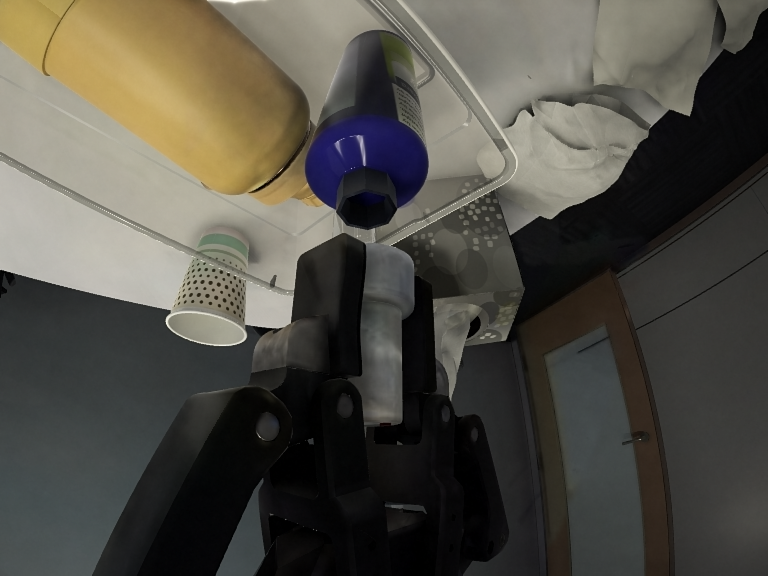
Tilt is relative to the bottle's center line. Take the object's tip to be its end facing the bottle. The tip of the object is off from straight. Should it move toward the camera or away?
away
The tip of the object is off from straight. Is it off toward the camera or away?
toward
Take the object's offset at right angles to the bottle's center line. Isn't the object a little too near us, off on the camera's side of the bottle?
Yes
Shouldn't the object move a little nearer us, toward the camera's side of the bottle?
No
